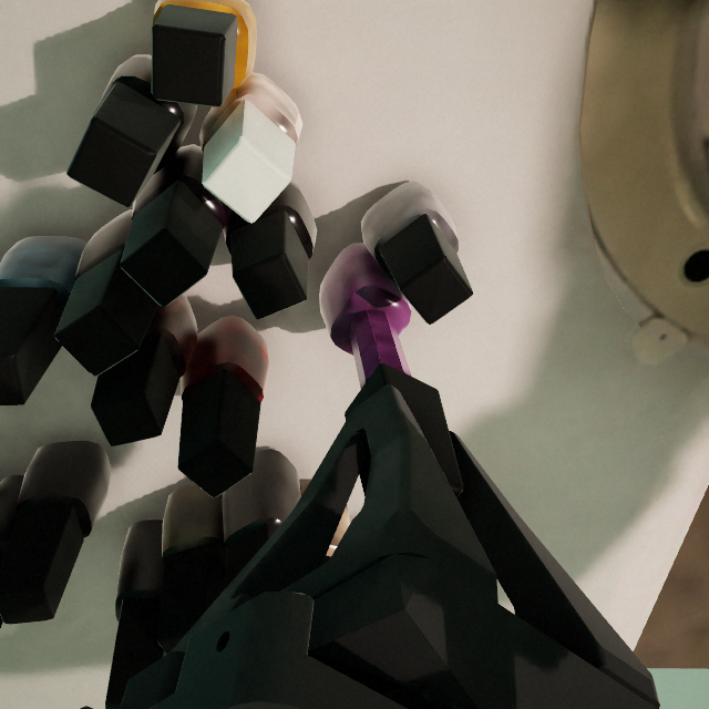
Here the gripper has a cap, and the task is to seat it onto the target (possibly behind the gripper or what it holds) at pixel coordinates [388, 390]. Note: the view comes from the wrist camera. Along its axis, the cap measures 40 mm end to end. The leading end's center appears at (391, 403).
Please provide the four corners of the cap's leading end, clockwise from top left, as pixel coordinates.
(380, 361), (440, 390), (401, 442), (342, 415)
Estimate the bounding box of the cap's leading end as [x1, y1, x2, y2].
[342, 361, 440, 442]
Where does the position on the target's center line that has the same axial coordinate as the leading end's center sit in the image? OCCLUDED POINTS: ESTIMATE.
(392, 407)
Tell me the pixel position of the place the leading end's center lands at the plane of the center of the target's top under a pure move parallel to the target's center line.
(386, 386)
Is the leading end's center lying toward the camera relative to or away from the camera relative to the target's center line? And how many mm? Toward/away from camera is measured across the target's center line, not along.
1.5 mm toward
